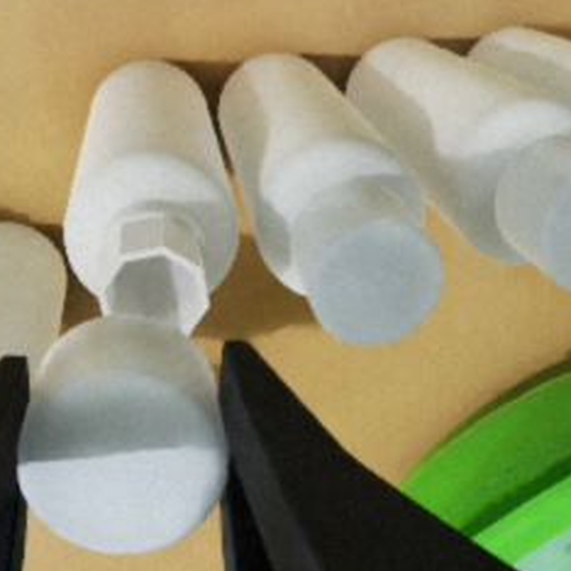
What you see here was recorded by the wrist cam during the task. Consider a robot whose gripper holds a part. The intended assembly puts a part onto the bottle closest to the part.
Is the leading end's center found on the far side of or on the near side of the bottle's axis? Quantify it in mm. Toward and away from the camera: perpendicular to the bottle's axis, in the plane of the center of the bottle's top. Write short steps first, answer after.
Leading end at (125, 397), bottle at (153, 298)
Gap along the axis ≈ 35.6 mm
Pushed straight on, it lands at (129, 288)
Its miss has a component of 8.9 px to the near side
Scale that way ≈ 5.08 px/mm
Offset = 8.9 / 5.08 = 1.8 mm
Answer: 1.8 mm to the near side
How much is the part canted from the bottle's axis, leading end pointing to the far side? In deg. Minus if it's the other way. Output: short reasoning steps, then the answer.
If it were straight, the part would be seen about 33° from end-on
It's seen about 22° from end-on
Its tail end leans 33 - 22 = 11° to the near side, so its leading end points to the far side
Answer: 11
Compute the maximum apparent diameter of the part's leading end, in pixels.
183
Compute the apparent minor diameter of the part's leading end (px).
163
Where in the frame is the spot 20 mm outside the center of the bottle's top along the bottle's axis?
(154, 353)
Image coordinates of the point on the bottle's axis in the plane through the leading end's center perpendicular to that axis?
(155, 408)
